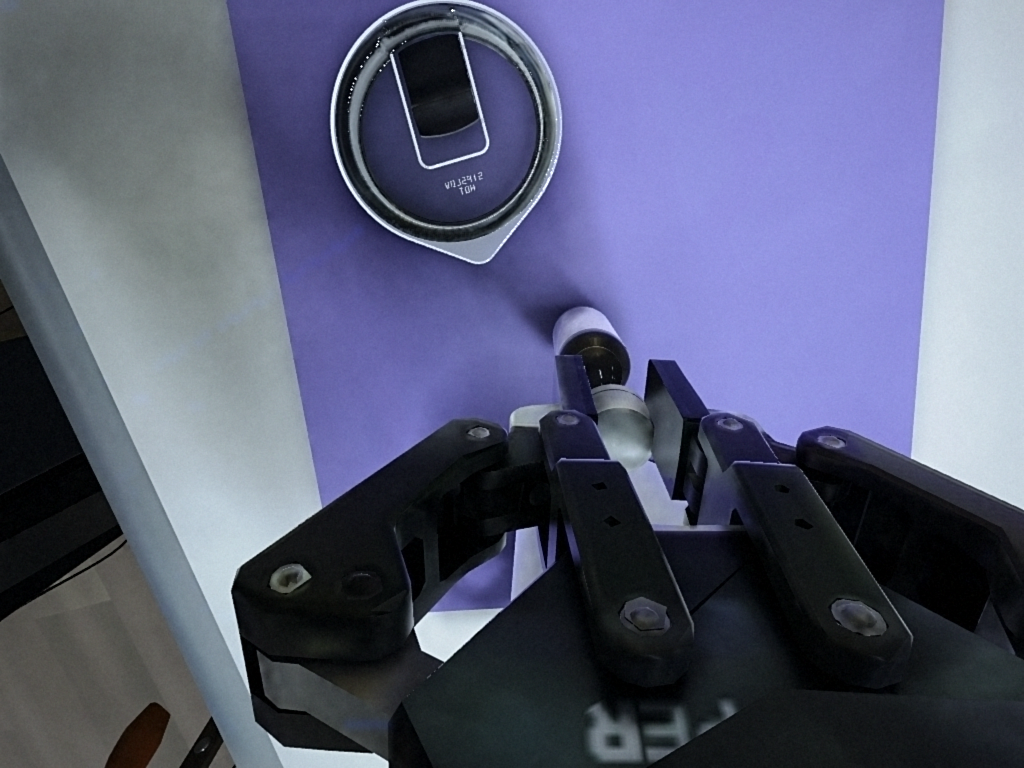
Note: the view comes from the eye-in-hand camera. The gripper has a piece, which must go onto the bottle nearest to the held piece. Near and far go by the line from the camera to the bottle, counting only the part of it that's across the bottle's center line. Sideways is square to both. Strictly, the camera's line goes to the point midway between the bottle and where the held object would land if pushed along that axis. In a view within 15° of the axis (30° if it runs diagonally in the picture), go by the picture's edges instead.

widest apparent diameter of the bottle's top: 53 px
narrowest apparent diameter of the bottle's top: 50 px
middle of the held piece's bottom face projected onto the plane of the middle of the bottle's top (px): (602, 397)
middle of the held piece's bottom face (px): (609, 418)
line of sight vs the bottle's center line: 15.0°
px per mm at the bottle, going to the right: 3.3
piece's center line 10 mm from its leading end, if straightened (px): (613, 430)
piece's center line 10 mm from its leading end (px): (614, 436)
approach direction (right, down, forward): [0.05, -0.26, 0.96]
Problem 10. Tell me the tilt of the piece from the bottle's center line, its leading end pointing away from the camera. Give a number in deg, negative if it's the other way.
-10.7
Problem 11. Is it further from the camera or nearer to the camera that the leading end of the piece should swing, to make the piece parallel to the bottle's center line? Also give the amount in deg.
further, 10.7°
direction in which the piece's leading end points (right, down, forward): [-0.01, -0.43, 0.90]
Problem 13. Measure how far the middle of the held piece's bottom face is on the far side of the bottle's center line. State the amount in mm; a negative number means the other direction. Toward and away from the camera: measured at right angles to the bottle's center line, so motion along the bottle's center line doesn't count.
7.8
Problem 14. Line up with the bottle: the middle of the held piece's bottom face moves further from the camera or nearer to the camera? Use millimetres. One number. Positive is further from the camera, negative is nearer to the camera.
-7.8
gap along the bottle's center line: 20.5 mm
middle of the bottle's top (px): (596, 374)
